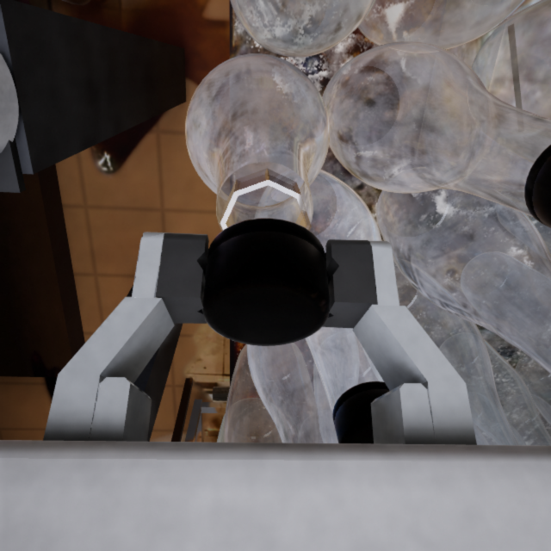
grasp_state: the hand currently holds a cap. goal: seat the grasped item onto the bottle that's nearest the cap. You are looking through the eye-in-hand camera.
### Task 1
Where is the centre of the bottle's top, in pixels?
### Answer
[266, 224]

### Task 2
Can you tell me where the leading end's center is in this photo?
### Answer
[266, 259]

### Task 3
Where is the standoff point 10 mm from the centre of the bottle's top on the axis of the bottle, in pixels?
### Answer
[266, 238]

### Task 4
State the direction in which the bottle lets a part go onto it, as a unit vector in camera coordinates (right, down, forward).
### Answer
[-0.04, -0.44, 0.90]

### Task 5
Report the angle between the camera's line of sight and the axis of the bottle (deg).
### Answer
19.4

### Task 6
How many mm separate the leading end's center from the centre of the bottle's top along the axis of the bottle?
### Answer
9.5 mm

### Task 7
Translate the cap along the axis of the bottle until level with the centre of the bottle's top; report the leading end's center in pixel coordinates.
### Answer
[265, 245]

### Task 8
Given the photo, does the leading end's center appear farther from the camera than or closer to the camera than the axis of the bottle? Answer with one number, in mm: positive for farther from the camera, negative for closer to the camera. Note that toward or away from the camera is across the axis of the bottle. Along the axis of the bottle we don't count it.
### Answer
6.0

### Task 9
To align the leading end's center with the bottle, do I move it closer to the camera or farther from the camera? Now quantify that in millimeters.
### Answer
6.0 mm closer

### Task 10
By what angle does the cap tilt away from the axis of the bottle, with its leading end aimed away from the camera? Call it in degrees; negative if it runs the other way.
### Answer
-25.7

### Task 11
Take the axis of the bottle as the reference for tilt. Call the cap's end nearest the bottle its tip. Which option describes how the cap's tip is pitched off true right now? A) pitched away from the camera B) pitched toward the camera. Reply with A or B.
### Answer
B

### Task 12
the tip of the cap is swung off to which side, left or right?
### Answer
right

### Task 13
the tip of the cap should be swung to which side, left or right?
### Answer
left
